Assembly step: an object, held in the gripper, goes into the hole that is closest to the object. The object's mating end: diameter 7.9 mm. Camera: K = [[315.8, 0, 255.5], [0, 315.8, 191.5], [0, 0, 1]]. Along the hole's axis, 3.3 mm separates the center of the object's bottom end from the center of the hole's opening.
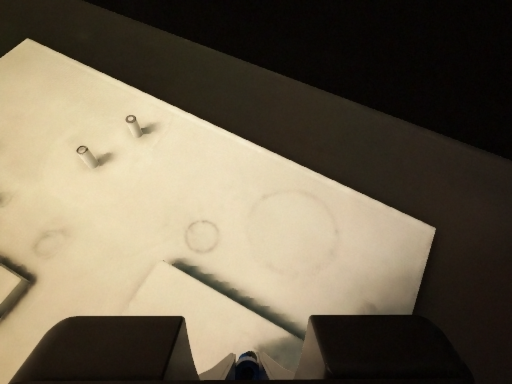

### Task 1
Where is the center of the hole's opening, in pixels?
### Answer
[250, 360]
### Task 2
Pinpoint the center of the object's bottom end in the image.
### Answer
[245, 360]
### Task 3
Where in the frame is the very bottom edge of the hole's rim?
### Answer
[250, 369]
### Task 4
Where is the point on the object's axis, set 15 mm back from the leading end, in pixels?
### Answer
[246, 368]
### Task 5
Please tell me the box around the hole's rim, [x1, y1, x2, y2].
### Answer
[242, 351, 258, 369]
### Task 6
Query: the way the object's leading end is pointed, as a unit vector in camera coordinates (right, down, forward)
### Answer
[-0.06, 0.28, 0.96]
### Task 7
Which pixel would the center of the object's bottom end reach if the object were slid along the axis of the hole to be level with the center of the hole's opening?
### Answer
[245, 360]
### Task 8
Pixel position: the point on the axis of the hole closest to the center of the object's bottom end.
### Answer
[250, 360]
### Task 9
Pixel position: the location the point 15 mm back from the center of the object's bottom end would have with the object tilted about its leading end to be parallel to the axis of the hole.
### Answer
[246, 361]
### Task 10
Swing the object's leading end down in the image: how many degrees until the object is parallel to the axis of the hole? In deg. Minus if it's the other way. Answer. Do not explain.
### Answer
11
